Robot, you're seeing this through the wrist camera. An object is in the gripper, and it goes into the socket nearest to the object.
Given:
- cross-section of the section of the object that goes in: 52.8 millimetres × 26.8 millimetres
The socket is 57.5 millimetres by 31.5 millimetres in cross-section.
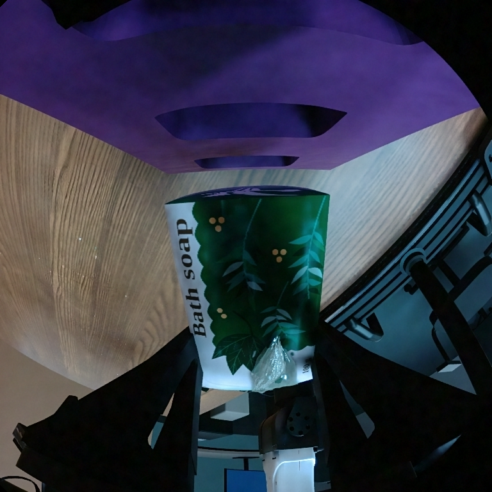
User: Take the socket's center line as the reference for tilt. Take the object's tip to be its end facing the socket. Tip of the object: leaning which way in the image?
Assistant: Left
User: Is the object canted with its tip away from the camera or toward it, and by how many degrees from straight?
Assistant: Tip toward the camera, 9.5°
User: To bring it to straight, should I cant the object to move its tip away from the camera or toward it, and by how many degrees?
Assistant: Tip away from the camera, 9.5°
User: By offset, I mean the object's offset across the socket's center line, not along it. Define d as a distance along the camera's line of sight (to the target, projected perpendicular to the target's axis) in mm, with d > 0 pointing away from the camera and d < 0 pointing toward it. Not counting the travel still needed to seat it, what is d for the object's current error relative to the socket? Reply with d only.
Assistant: 6
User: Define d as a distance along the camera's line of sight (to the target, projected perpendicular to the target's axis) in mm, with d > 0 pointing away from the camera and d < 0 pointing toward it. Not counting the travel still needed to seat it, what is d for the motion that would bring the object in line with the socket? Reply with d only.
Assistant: -6
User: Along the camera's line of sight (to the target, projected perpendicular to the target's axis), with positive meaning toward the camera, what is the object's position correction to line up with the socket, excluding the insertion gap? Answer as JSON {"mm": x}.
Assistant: {"mm": 6}
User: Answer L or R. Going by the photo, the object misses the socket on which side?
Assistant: L
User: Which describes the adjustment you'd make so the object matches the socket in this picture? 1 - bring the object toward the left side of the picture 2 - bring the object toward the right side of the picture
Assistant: 2
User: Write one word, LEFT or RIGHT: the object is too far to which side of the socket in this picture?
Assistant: LEFT
